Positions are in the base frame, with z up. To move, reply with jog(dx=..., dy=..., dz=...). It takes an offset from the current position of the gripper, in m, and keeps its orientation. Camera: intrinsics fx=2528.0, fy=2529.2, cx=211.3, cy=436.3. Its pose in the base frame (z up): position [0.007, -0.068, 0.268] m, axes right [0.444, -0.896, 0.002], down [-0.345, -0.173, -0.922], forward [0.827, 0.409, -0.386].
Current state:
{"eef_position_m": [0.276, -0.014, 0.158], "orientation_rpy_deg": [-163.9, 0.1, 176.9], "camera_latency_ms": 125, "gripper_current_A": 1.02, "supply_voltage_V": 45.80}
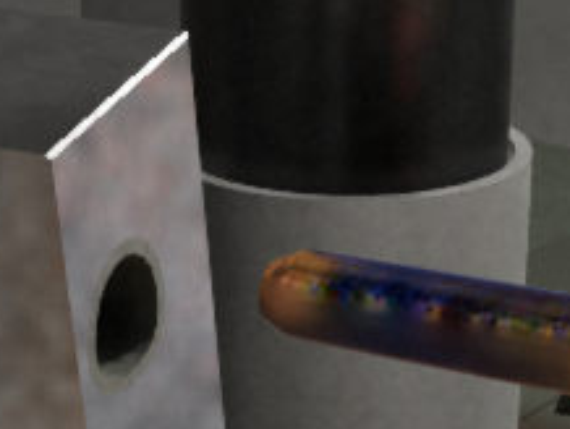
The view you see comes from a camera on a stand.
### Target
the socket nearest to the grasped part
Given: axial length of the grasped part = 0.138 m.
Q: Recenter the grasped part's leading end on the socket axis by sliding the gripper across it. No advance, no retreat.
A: jog(dx=0.007, dy=0.000, dz=-0.010)

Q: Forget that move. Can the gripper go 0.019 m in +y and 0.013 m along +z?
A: jog(dx=0.000, dy=0.019, dz=0.013)
